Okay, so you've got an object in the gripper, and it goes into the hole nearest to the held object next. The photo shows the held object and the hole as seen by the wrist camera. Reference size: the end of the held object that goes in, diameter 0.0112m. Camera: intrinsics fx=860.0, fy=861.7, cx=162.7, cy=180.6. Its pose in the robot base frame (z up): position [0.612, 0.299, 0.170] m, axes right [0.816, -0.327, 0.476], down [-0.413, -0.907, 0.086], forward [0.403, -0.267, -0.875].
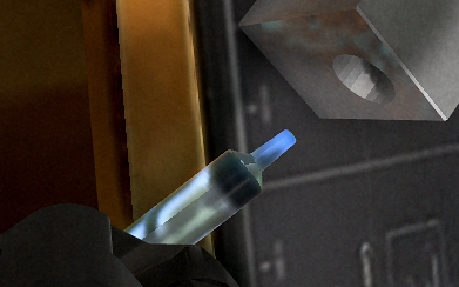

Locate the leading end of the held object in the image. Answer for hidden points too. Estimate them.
[292, 134]
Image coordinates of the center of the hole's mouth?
[363, 79]
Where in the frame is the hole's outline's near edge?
[374, 65]
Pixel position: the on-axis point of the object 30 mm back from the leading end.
[177, 223]
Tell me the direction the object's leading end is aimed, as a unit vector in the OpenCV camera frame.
[0.79, -0.61, -0.01]
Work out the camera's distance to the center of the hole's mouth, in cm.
19.0 cm
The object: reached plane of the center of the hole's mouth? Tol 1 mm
No
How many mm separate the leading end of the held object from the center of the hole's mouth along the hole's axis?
20.1 mm
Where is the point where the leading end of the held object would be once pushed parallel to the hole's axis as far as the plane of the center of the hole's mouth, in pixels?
[344, 63]
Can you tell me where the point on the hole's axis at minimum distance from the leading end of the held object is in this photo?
[312, 151]
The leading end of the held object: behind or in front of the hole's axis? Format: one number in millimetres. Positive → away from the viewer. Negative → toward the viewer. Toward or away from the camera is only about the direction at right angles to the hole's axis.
-1.1
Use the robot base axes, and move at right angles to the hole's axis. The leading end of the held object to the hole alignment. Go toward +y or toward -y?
-y
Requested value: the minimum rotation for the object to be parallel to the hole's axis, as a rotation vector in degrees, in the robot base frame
[-9, 18, 7]
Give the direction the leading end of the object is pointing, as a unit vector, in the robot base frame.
[0.89, 0.30, 0.34]
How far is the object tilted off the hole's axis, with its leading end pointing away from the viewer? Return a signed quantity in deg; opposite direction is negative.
-13
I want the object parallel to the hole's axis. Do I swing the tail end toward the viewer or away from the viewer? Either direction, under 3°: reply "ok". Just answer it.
Toward
